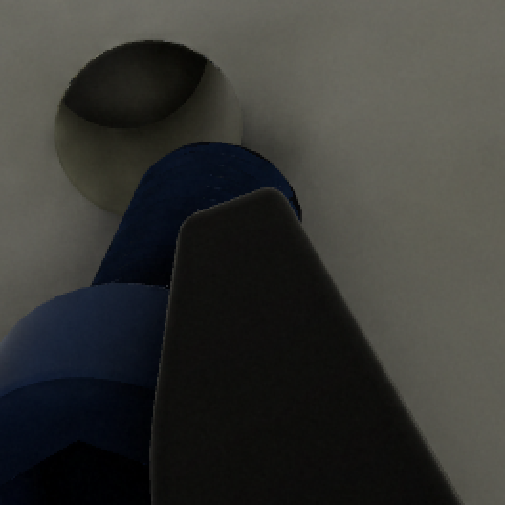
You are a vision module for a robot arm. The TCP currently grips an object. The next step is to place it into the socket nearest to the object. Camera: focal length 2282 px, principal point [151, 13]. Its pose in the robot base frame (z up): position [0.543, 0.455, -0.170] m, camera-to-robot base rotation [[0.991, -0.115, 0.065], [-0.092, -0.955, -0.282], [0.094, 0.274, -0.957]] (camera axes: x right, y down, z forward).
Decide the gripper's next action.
Tilt the object's back end 16.3° right, pivoting on its leading end. Move the object 2 mm left and 4 mm to the near side. Then slide it straight in.
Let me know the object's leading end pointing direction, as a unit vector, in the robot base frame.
[0.28, 0.03, -0.96]
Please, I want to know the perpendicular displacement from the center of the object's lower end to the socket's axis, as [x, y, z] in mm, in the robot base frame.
[-2.7, 3.5, 0.0]
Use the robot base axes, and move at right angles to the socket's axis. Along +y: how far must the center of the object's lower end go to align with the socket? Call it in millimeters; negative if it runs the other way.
4
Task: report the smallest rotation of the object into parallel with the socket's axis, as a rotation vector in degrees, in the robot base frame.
[-2, 16, 0]
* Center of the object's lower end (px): [217, 215]
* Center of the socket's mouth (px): [149, 131]
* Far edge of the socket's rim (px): [175, 213]
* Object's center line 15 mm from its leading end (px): [161, 362]
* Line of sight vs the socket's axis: 19.6°
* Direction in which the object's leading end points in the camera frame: [0.18, -0.33, 0.93]
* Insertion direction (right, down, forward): [-0.09, -0.27, 0.96]
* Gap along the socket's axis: 3 mm
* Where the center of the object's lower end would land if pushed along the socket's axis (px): [209, 191]
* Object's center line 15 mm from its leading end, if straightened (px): [262, 345]
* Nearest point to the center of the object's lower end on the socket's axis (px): [155, 153]
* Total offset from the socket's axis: 4 mm
